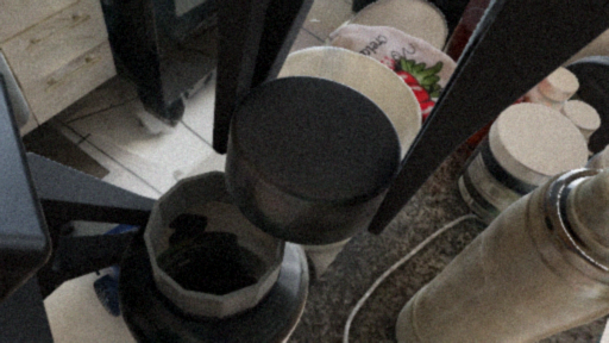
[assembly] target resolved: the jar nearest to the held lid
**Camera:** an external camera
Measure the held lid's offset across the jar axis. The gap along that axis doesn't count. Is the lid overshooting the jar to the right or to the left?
right
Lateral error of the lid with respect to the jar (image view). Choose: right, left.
Right
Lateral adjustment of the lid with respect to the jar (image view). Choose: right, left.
Left
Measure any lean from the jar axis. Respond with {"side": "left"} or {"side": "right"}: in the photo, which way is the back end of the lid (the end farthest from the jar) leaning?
{"side": "right"}
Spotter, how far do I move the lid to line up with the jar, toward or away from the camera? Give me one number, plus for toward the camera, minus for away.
+16.3 mm
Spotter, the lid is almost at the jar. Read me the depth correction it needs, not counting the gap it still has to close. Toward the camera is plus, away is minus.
+16.3 mm
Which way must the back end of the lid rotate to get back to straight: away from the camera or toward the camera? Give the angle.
Toward the camera, 7°
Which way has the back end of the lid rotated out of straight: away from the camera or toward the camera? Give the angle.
Away from the camera, 7°
